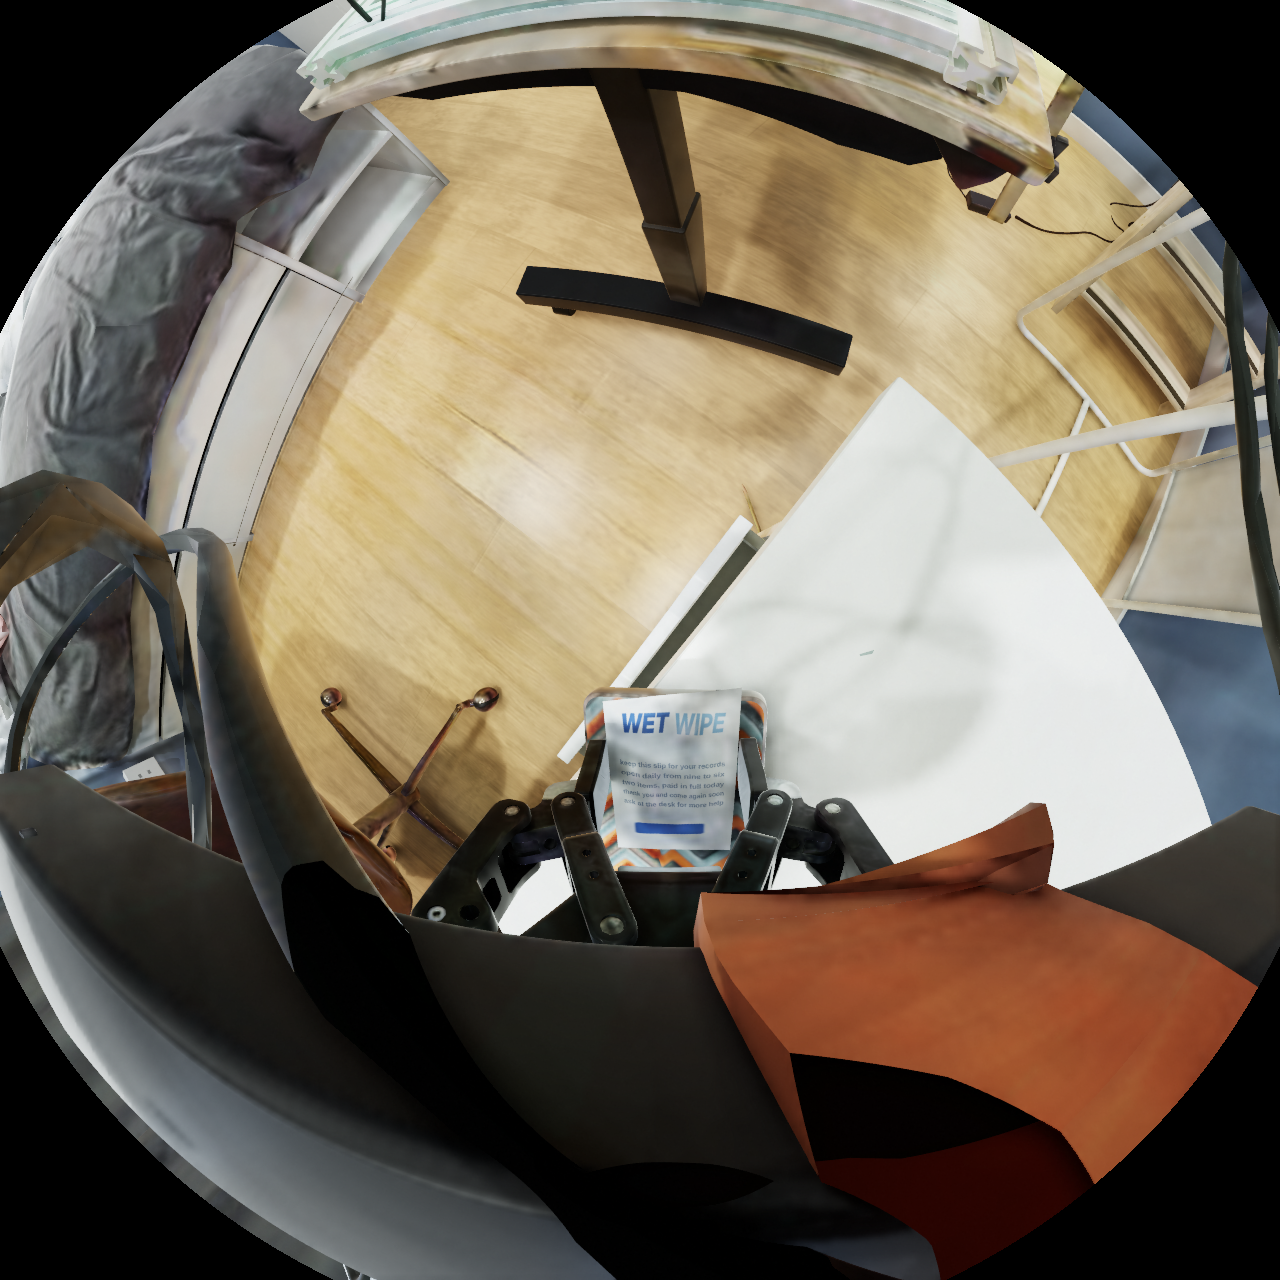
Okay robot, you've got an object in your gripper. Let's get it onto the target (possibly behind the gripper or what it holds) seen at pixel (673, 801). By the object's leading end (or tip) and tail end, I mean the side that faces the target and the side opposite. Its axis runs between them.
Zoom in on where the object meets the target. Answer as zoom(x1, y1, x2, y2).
zoom(370, 490, 900, 1020)
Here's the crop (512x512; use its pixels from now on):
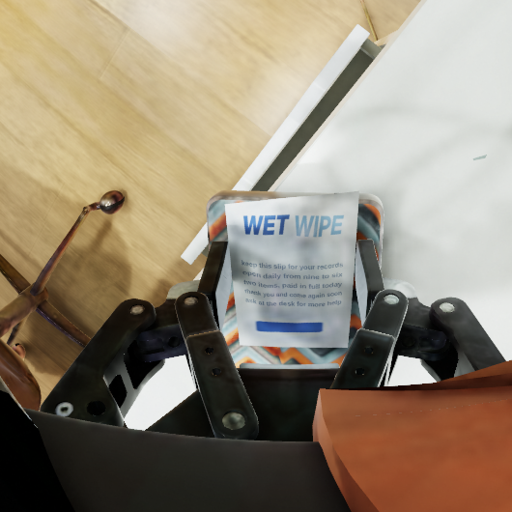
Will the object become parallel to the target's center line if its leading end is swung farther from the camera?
yes
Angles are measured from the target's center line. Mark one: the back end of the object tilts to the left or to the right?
right
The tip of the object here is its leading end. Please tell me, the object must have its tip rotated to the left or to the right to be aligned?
To the right.
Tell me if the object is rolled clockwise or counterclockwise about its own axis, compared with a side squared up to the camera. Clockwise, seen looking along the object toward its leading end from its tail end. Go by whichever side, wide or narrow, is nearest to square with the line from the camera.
counterclockwise
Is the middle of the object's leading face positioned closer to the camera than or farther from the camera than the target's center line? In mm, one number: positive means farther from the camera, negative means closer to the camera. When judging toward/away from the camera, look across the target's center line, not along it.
-16.7
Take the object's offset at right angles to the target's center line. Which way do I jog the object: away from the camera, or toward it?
away
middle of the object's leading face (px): [292, 279]
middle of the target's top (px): [292, 300]
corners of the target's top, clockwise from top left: [203, 195], [385, 200], [369, 386], [217, 374]
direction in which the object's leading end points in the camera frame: [0.11, -0.37, 0.92]
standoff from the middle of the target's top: 10.1 mm
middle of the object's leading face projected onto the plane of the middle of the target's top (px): [295, 269]
